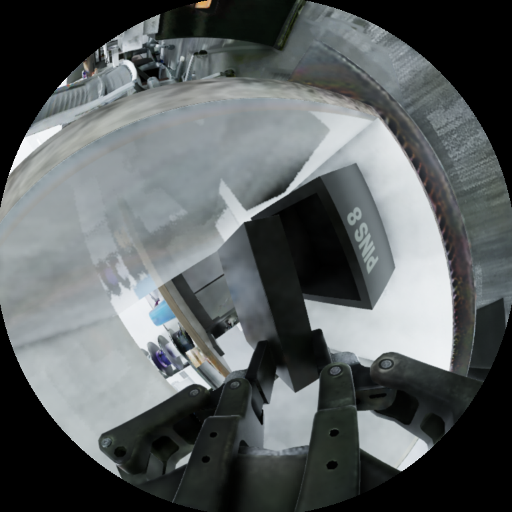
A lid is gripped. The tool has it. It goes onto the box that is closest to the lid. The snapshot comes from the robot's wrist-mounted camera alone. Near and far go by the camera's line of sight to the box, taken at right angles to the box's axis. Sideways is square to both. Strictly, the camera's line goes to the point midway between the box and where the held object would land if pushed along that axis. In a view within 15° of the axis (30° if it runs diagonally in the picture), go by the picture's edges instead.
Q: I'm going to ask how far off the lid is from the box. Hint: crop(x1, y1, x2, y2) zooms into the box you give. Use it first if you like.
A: crop(200, 130, 500, 430)
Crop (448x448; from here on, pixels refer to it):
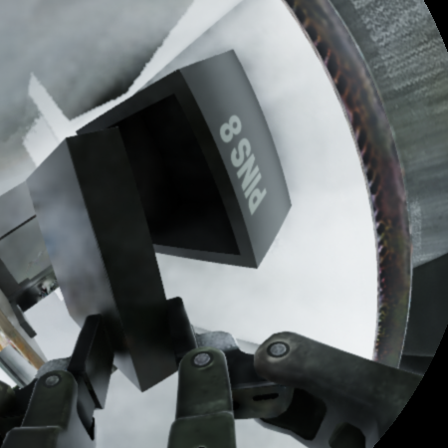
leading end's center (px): (101, 250)
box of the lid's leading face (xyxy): [51, 126, 181, 369]
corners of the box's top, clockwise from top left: (75, 132), (178, 68), (258, 269), (140, 250)
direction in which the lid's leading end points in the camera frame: [0.90, -0.27, 0.35]
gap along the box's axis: 43.2 mm
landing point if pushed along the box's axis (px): (156, 205)
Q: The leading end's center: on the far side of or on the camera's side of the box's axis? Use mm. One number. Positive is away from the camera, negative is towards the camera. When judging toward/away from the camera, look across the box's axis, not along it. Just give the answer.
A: 10.1
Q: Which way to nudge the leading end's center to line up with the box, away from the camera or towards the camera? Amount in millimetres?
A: 10.1 mm towards
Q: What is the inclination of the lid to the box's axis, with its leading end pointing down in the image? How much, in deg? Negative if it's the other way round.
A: 16
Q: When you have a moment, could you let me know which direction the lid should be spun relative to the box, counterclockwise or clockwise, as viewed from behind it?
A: Clockwise
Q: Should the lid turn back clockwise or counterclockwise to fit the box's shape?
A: clockwise
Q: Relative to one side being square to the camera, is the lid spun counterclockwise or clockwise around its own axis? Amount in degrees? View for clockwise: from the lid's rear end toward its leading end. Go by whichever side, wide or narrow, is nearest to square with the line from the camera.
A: 15° clockwise
